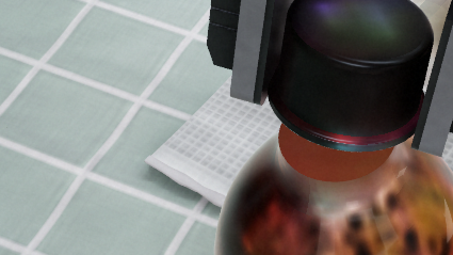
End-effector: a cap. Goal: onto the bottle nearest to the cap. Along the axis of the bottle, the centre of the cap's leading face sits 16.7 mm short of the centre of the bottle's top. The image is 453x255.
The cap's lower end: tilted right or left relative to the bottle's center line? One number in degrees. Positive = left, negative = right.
+12
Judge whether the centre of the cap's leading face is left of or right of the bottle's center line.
right
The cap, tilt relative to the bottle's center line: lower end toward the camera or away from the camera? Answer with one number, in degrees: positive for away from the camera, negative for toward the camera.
-10
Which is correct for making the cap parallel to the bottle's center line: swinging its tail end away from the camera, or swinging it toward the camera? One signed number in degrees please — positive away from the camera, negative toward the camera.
-10
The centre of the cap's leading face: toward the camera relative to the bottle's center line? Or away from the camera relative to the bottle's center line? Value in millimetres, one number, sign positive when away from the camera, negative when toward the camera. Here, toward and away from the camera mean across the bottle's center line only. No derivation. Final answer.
-4.6
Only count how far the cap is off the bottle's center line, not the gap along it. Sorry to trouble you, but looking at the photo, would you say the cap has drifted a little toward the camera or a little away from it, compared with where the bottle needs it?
toward
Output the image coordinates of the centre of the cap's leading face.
(346, 100)
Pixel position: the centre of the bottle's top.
(337, 134)
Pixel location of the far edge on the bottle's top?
(334, 90)
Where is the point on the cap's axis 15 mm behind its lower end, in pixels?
(357, 43)
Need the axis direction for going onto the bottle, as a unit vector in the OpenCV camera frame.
[0.02, 0.70, 0.72]
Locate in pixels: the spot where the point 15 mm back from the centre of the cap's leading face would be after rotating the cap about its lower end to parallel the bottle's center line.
(343, 51)
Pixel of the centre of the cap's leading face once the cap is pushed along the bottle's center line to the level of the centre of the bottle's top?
(350, 150)
